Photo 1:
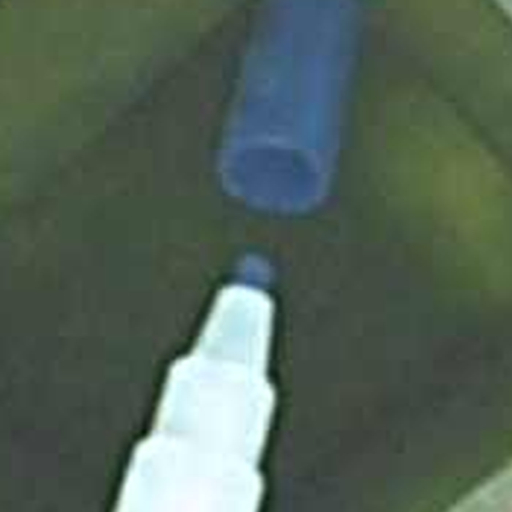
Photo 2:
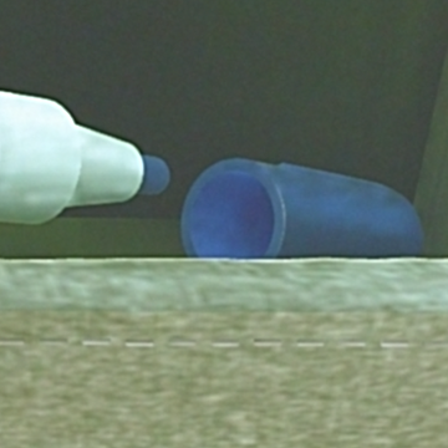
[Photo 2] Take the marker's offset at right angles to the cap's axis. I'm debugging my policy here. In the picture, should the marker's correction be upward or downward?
Downward

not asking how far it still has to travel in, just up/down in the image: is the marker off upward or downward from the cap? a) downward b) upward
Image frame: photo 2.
b

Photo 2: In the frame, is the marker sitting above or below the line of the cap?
Above

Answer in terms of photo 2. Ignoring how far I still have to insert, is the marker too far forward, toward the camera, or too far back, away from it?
It's too far forward.

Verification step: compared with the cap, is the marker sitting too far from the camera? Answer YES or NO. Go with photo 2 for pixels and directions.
NO

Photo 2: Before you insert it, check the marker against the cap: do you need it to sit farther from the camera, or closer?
Farther

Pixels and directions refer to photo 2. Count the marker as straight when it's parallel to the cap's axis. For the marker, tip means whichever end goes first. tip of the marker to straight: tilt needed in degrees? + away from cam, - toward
+2.8°

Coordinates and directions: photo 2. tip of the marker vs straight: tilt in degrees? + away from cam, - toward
-2.8°
